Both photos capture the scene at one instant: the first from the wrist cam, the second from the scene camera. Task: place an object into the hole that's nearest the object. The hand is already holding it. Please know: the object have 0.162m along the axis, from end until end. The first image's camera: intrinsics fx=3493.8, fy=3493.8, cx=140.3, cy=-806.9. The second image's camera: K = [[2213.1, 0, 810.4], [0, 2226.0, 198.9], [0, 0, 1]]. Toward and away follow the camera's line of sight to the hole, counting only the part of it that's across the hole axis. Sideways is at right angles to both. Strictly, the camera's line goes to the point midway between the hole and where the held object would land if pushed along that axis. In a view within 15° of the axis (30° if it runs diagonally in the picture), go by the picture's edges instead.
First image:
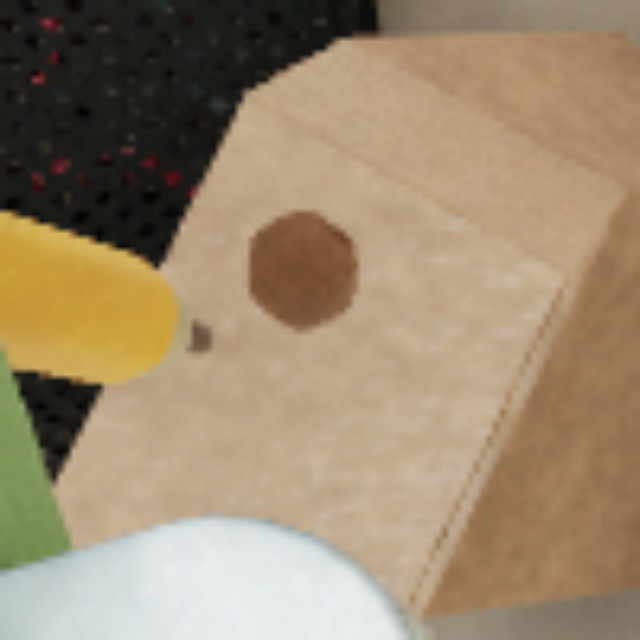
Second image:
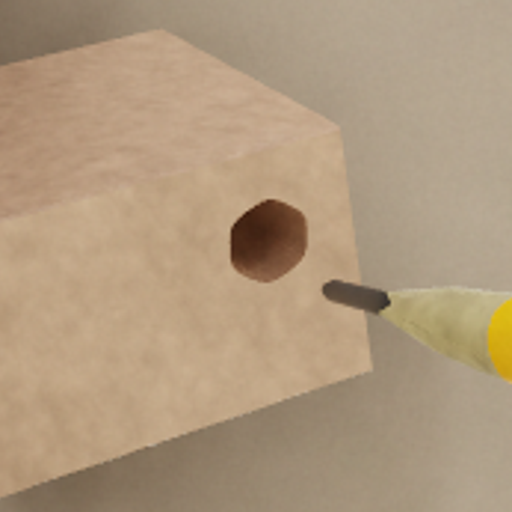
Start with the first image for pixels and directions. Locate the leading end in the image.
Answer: [202, 339]

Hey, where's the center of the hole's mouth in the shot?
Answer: [302, 270]

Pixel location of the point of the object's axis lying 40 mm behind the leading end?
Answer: [59, 303]

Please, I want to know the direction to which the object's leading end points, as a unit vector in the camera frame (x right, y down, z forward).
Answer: [0.21, 0.35, 0.91]

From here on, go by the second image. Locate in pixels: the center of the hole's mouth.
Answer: [268, 241]

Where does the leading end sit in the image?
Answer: [325, 288]

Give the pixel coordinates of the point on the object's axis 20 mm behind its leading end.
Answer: [474, 327]

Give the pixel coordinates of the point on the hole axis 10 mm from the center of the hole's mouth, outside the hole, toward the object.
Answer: [316, 272]

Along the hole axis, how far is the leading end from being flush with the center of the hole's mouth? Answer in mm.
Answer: 18 mm

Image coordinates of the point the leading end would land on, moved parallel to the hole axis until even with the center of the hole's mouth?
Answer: [235, 228]

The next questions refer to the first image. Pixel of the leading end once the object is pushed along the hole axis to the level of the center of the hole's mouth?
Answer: [255, 293]

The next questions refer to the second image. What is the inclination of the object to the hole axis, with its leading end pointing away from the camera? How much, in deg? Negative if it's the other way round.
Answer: -3.8

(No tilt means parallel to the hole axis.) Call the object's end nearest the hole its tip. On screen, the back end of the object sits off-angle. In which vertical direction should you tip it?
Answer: Down

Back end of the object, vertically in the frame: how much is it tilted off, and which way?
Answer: 11.8°, up

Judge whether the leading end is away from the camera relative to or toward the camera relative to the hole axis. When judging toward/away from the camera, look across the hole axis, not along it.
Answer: Toward

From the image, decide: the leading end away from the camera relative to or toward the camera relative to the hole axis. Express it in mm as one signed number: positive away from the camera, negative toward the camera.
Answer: -4

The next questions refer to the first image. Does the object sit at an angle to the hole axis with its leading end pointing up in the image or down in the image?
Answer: Down

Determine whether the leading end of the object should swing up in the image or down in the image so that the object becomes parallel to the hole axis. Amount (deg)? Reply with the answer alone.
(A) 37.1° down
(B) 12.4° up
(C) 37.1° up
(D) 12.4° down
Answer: B

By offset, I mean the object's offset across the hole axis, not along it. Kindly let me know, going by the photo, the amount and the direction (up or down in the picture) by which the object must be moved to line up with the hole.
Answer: Up, 2 mm

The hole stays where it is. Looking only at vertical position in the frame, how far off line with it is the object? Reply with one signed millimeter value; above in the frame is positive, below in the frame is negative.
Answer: -2 mm
